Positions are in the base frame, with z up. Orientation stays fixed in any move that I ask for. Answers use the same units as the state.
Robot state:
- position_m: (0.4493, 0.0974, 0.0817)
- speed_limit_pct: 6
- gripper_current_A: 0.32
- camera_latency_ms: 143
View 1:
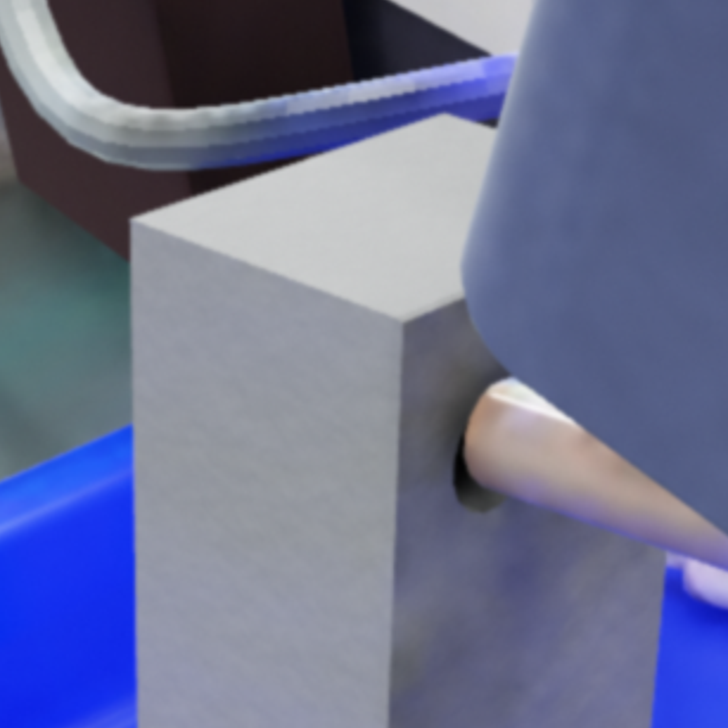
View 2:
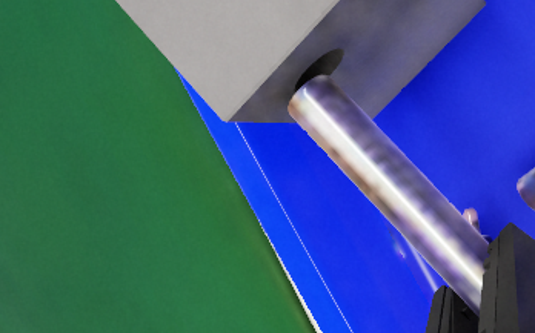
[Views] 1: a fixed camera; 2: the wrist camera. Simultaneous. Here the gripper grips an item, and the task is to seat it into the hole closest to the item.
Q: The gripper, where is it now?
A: (0.4493, 0.0974, 0.0817)
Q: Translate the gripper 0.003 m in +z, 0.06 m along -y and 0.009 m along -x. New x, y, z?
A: (0.4403, 0.0374, 0.0847)
